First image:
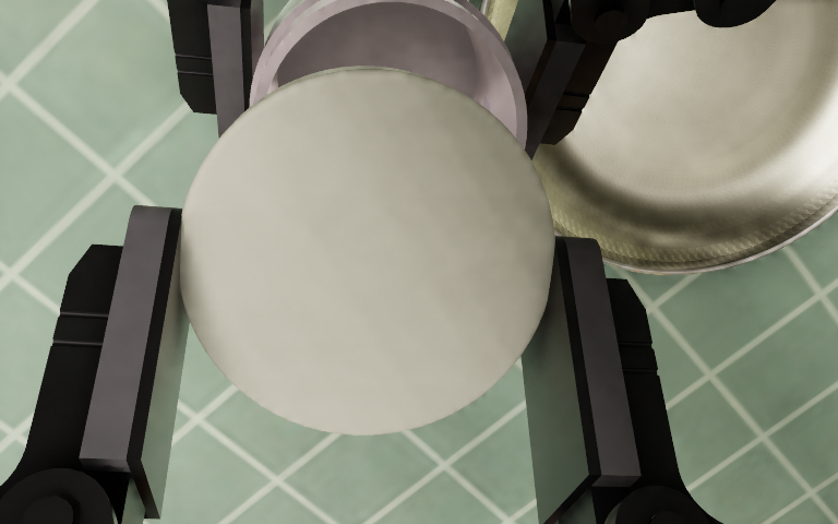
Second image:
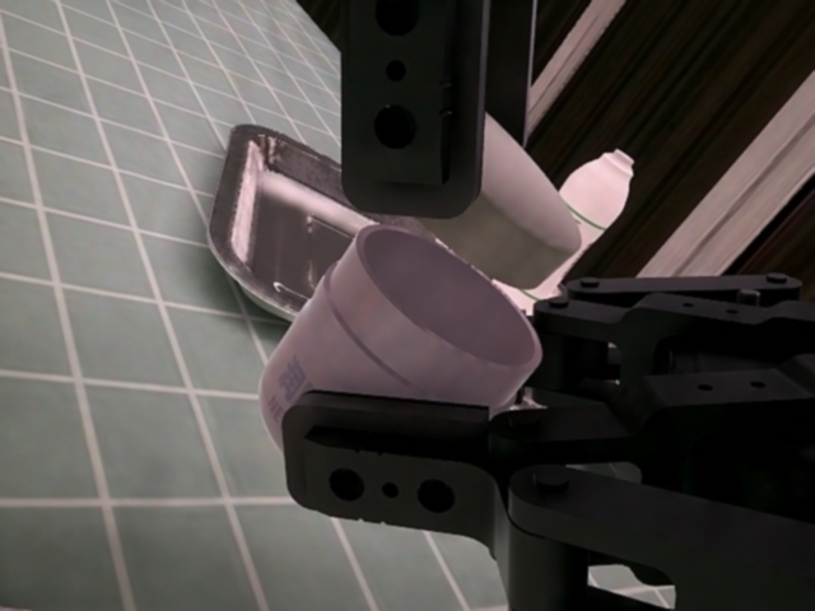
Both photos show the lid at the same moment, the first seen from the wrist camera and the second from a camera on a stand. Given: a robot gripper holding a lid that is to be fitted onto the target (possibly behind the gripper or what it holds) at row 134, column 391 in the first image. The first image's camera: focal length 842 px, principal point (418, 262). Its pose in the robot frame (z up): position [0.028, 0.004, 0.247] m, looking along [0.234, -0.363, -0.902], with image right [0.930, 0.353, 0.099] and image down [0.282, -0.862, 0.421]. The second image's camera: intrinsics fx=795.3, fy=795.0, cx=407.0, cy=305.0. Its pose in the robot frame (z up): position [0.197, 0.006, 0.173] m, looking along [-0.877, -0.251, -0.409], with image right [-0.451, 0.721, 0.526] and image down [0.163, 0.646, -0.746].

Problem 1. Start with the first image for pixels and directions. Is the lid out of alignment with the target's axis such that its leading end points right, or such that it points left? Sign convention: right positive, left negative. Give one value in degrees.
-2
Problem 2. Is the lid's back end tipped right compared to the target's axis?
Yes
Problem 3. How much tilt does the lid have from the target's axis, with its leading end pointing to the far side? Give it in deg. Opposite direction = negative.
10
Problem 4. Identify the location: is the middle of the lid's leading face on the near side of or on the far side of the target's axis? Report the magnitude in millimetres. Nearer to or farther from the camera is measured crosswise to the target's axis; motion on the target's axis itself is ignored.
Far side, 11.5 mm
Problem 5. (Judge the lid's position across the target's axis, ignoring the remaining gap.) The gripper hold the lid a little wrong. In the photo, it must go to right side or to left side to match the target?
Right side
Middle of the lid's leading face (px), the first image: (366, 243)
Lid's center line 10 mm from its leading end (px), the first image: (370, 261)
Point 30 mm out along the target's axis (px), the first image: (407, 199)
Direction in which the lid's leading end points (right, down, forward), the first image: [-0.12, -0.26, 0.96]
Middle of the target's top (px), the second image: (452, 293)
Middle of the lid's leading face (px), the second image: (448, 189)
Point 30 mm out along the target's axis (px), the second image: (539, 173)
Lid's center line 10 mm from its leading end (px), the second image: (482, 153)
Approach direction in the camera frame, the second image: [-0.53, 0.75, 0.41]
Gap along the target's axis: 16.1 mm
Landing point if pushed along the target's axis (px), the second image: (405, 251)
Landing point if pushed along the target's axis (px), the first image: (362, 205)
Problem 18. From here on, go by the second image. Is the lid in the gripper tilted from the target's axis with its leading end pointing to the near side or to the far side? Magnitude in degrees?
0 degrees
